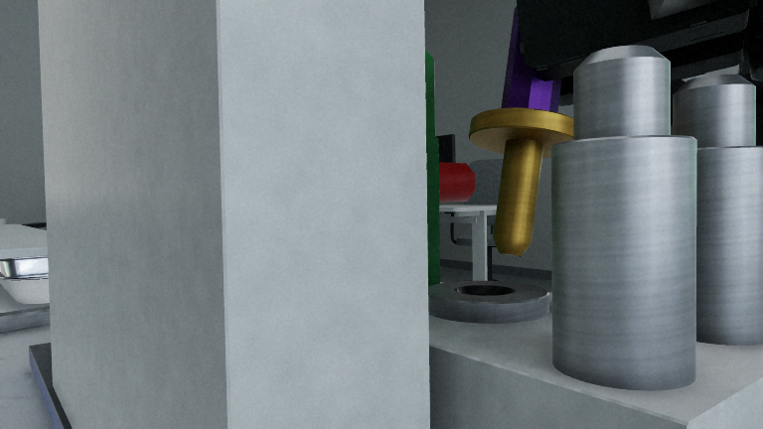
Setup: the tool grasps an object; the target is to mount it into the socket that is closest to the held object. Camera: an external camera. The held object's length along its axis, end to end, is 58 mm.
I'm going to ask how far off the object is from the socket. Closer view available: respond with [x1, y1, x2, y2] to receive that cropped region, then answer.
[400, 100, 620, 320]
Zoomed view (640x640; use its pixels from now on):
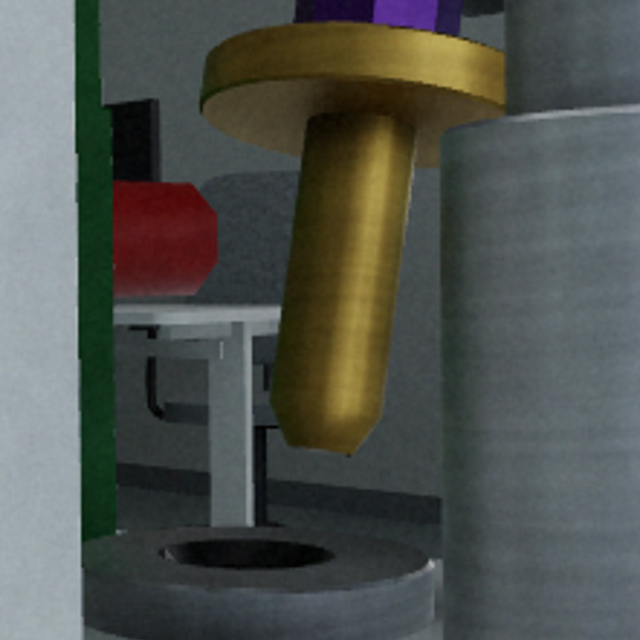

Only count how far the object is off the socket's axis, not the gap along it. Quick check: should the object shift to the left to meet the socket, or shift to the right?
It should shift to the left.

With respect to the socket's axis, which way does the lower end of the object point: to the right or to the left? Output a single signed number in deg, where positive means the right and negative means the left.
-8

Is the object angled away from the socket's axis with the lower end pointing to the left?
yes

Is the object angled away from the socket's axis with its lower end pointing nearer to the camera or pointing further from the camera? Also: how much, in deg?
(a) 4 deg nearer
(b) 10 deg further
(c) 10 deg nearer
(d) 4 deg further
c

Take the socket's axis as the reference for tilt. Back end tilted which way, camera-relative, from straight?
Away from the camera.
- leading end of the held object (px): (319, 451)
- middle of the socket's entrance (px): (245, 553)
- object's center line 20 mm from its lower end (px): (355, 180)
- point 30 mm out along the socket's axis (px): (241, 137)
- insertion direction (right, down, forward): [0.02, 1.00, 0.03]
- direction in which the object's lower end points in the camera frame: [-0.15, 0.98, -0.10]
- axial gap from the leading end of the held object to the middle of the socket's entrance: 7 mm
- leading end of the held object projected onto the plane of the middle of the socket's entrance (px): (320, 553)
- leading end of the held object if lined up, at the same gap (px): (244, 451)
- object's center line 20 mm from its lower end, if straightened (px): (317, 172)
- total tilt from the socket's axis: 13 deg
